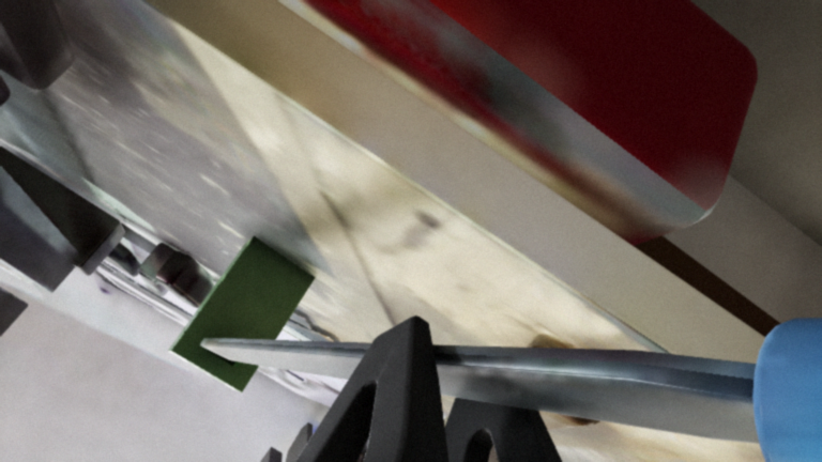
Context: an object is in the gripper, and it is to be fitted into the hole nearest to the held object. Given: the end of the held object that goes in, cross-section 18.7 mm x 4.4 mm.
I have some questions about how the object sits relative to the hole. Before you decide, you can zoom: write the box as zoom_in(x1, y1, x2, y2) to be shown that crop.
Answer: zoom_in(160, 300, 270, 410)
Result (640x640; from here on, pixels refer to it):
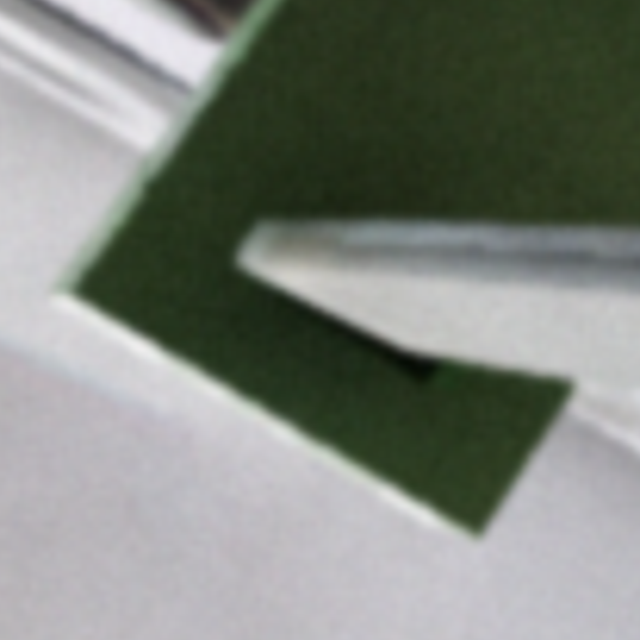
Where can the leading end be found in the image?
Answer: [338, 286]
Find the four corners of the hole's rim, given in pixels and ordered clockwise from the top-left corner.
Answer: [296, 219], [491, 339], [452, 399], [255, 279]
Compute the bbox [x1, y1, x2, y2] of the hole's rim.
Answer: [255, 219, 491, 399]
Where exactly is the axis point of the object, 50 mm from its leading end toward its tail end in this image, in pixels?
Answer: [501, 304]
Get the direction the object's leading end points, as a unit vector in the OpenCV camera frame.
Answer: [-0.53, 0.15, 0.83]
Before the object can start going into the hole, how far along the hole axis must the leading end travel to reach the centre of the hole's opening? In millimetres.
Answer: Can't tell exactly when looking along the axis: roughly 0 to 20 mm. A look from the side would settle it.
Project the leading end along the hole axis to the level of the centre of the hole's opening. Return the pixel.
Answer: [327, 286]
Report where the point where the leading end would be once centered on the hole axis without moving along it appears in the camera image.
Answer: [386, 310]
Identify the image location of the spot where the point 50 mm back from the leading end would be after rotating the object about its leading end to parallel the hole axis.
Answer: [436, 286]
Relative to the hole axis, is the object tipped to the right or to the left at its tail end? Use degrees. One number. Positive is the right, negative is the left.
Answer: 6
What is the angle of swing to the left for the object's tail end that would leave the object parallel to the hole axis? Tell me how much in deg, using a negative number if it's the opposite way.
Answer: 6
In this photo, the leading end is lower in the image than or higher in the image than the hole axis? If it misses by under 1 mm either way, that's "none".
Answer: higher
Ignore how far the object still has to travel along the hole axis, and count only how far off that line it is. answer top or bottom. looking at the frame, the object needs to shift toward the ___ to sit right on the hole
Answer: bottom
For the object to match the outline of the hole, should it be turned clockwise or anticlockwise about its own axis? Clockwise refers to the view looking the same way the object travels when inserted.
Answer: clockwise
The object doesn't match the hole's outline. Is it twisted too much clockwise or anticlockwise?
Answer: anticlockwise
